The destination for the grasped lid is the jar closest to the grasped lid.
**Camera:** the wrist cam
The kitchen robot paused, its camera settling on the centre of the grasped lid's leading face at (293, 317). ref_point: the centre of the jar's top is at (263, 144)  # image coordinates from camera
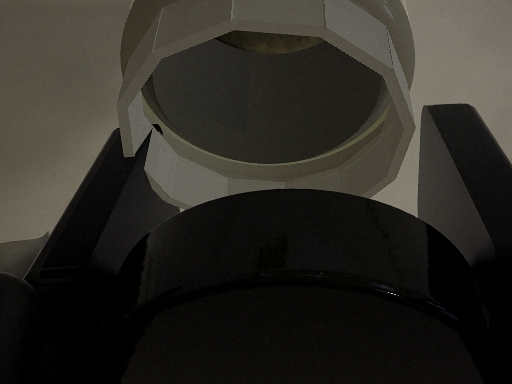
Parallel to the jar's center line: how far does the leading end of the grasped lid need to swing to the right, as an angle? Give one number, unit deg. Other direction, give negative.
-1
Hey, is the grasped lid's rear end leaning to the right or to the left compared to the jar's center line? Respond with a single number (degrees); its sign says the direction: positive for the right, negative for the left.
-1
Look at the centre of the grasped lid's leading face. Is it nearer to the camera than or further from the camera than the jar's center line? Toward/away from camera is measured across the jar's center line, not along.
further
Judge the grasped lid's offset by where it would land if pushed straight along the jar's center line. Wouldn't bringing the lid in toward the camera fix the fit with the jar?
Yes
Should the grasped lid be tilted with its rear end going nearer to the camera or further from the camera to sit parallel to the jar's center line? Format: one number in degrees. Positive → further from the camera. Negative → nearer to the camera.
8
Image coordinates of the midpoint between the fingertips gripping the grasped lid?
(291, 163)
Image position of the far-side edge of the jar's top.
(265, 229)
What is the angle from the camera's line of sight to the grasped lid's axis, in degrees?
55 deg
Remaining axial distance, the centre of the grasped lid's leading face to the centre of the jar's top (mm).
19.2 mm
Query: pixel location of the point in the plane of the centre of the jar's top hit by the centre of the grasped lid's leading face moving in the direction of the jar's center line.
(292, 197)
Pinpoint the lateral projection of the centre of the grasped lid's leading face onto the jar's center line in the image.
(259, 269)
